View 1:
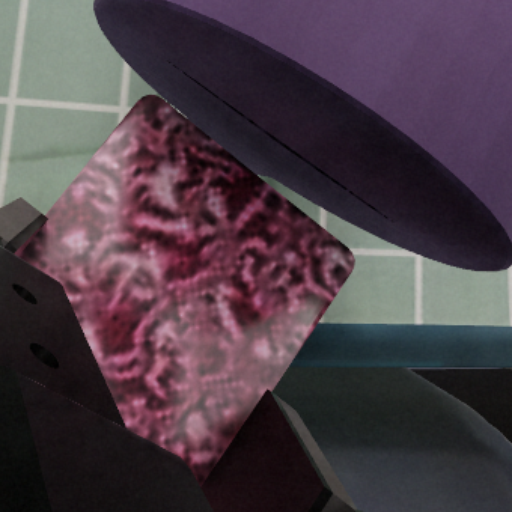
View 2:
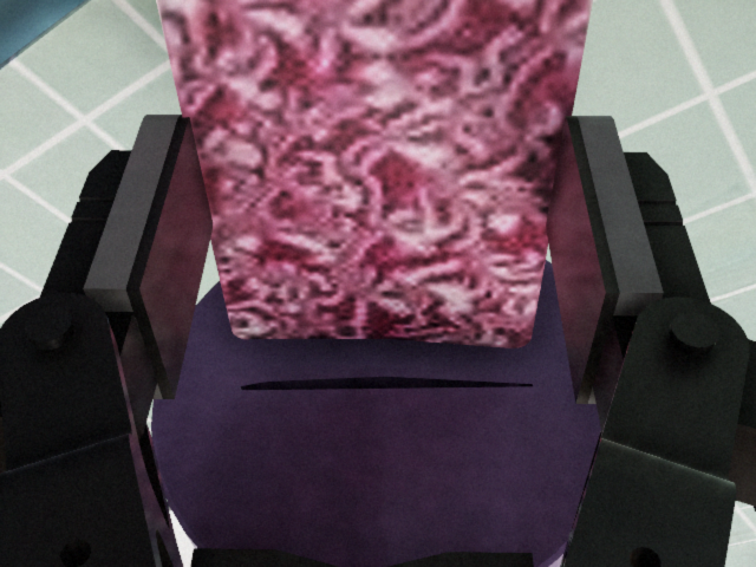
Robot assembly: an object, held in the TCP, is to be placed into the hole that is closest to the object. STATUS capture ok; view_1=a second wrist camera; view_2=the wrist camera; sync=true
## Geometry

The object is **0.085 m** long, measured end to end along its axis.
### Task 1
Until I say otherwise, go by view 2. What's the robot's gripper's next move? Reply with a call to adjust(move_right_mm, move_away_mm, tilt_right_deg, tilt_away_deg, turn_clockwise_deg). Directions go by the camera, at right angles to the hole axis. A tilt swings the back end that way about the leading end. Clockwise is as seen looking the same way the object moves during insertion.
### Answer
adjust(-0.3, -4.6, -4, -4, 0)
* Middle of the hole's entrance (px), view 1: (279, 142)
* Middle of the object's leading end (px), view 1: (255, 173)
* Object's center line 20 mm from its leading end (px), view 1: (195, 254)
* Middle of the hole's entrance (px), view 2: (384, 382)
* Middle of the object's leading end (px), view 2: (381, 341)
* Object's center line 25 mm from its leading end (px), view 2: (379, 247)
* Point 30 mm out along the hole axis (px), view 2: (372, 285)
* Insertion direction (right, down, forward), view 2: [0.07, 0.63, 0.78]
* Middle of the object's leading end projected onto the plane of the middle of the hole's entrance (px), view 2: (383, 362)
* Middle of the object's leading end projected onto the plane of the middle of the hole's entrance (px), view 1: (274, 144)
